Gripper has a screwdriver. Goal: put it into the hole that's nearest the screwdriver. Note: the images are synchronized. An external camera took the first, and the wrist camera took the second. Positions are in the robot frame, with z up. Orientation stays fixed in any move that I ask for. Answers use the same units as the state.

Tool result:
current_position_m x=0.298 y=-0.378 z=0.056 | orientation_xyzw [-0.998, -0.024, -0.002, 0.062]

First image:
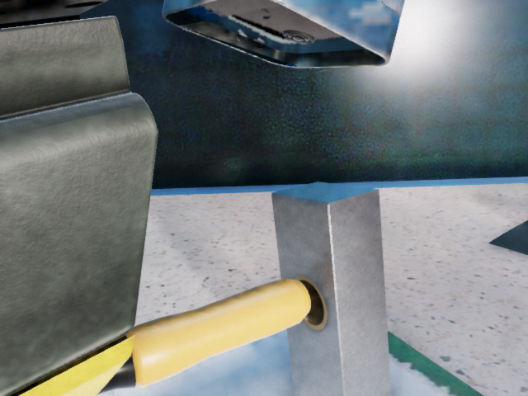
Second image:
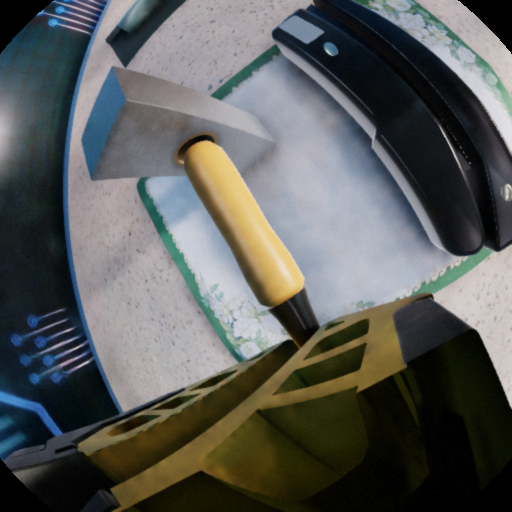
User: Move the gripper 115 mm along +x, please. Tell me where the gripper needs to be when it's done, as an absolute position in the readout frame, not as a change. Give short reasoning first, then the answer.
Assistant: Now at x=0.298 y=-0.378 z=0.056
Move by x=0.115 y=0.000 z=0.000
x: 0.298 + 0.115 = 0.413
y: -0.378 + 0.000 = -0.378
z: 0.056 + 0.000 = 0.056
Answer: x=0.413 y=-0.378 z=0.056
